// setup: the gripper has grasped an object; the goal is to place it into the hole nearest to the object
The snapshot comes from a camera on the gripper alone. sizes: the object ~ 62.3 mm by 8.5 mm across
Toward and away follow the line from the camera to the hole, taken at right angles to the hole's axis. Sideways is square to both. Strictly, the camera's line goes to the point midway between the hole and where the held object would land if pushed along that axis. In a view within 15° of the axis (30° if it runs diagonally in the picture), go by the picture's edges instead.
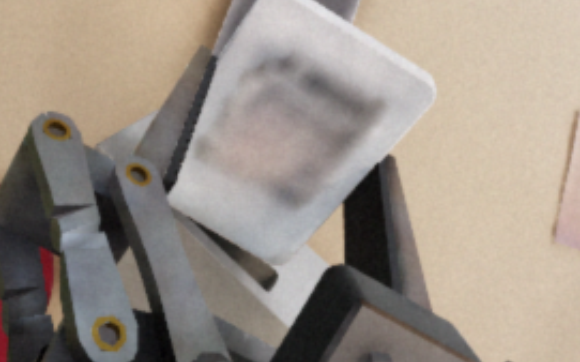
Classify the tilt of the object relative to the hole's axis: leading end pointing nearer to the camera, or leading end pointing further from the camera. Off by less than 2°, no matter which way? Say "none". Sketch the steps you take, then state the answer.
If it were straight, the object would be seen about 49° from end-on
It's seen about 49° from end-on
Its tail end leans 49 - 49 = 0°
Final answer: none
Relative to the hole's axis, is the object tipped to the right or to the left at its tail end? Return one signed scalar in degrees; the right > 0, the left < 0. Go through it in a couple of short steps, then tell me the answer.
Leading end at [210, 221]
50 mm back along its center line: [283, 128]
If it were straight, that would be at [280, 127]
The difference has a component of 2.7 px to the right
At about 3.05 px/mm, that's 2.7 / 3.05 = 0.9 mm
Its tail end leans asin(0.9 / 50) = 1° that way, so its leading end points to the left
Final answer: 1
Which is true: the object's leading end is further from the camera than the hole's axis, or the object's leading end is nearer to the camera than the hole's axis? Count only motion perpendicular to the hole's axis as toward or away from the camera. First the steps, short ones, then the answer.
Leading end at [210, 221], hole at [210, 223]
Gap along the axis ≈ 9.2 mm
Pushed straight in, it lands at [198, 237]
Its miss has a component of 17.8 px nearer to the camera
Scale that way ≈ 1.85 px/mm
Offset = 17.8 / 1.85 = 9.6 mm
Final answer: nearer
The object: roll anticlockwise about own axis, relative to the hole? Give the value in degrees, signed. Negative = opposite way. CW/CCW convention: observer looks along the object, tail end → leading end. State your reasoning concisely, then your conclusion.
Across its leading end, its midline runs from [142, 181] to [276, 261]
Matched to the hole, that would run from [154, 167] to [269, 279]
So it's rolled about 19° anticlockwise
Final answer: 19
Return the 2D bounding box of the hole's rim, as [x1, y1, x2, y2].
[141, 160, 281, 293]
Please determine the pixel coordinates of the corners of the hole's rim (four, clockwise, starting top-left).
[141, 172], [157, 160], [281, 275], [268, 293]
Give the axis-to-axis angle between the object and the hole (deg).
1°
